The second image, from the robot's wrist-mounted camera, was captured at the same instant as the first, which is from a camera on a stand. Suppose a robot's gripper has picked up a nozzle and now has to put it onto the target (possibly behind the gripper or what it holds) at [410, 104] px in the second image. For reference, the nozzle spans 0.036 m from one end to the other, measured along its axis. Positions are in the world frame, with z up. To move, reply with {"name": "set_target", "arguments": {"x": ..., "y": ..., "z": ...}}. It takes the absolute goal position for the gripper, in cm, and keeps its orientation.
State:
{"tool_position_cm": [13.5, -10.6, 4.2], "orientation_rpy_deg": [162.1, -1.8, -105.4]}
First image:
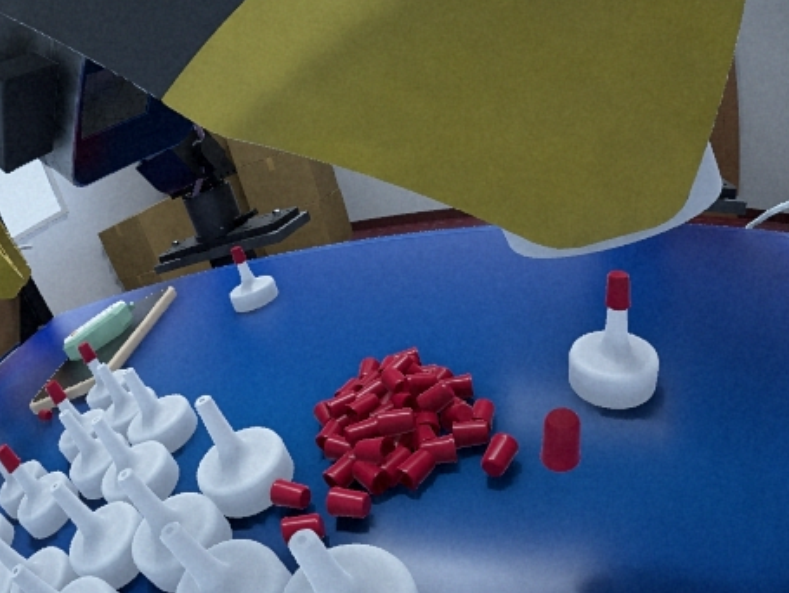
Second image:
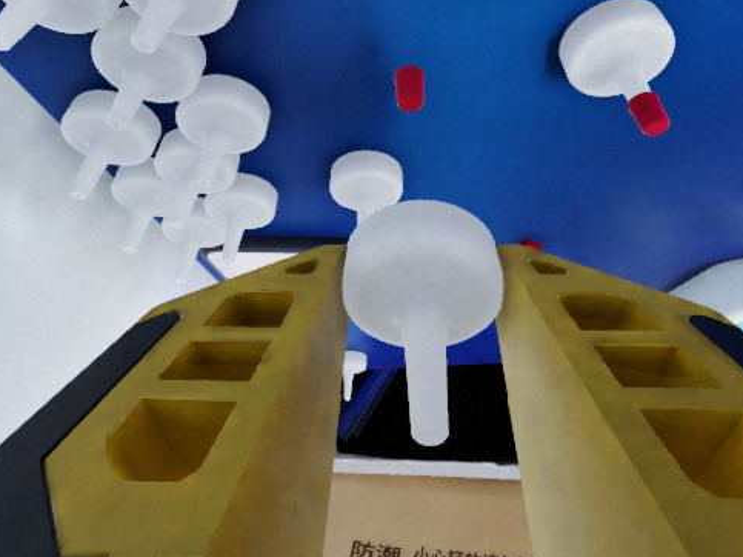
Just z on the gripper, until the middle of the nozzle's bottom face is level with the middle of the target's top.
{"name": "set_target", "arguments": {"x": 13.5, "y": -10.6, "z": 0.3}}
